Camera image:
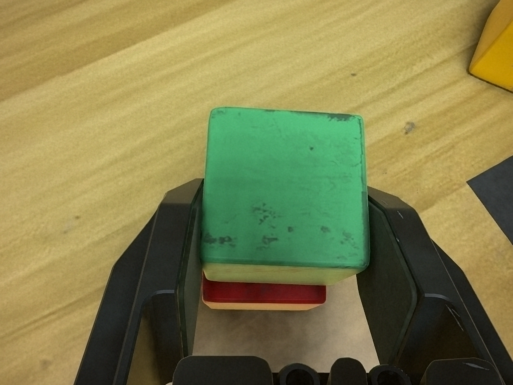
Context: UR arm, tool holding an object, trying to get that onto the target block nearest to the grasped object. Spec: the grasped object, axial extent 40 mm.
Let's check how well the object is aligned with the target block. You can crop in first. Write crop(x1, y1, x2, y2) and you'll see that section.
crop(170, 70, 450, 350)
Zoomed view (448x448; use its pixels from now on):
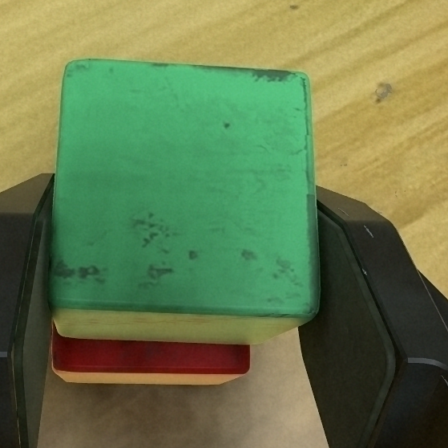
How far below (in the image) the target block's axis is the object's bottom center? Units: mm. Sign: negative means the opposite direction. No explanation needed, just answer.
-6
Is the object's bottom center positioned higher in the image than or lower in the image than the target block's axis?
Higher
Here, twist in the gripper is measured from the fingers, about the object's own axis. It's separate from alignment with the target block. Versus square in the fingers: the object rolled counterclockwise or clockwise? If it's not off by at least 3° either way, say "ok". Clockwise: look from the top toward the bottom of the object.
ok
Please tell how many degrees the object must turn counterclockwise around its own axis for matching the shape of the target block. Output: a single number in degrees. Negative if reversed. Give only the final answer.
1
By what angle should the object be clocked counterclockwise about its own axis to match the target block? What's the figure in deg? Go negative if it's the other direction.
1
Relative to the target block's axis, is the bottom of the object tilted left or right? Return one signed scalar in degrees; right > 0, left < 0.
-1
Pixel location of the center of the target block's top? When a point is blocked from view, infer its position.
(152, 273)
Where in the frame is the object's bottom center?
(162, 243)
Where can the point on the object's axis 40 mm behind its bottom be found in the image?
(187, 179)
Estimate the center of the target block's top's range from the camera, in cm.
14.5 cm
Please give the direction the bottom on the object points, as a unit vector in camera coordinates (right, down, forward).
[-0.06, 0.30, 0.95]
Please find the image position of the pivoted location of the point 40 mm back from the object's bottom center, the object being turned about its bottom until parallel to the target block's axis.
(181, 179)
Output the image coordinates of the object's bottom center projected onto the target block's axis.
(153, 270)
